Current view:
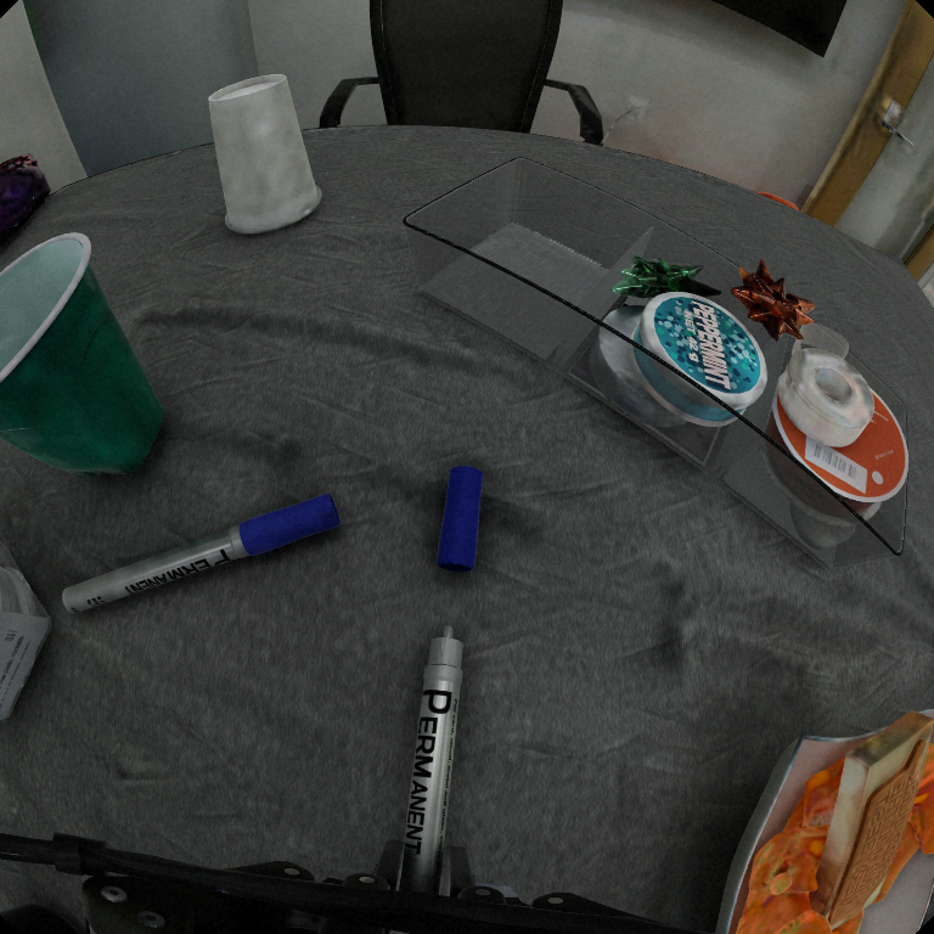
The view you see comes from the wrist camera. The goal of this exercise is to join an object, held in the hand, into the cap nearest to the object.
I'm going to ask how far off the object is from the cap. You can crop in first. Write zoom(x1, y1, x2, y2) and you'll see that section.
zoom(370, 450, 610, 690)
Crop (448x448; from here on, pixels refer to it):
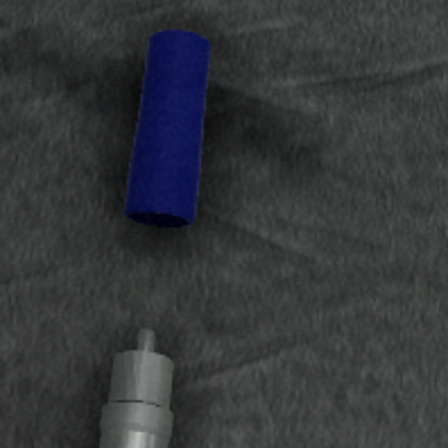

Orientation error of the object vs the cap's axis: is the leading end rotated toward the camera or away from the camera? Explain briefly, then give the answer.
If it were straight, the object would be seen about 85° from end-on
It's seen about 69° from end-on
Its tail end leans 85 - 69 = 16° toward the camera, so its leading end points away from the camera
Answer: away
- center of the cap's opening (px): [159, 219]
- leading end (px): [147, 328]
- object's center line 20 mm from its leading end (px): [137, 414]
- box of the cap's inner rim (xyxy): [128, 211, 189, 227]
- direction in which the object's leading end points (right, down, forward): [0.09, -0.75, 0.66]
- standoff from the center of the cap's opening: 25.8 mm
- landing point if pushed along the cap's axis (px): [160, 215]
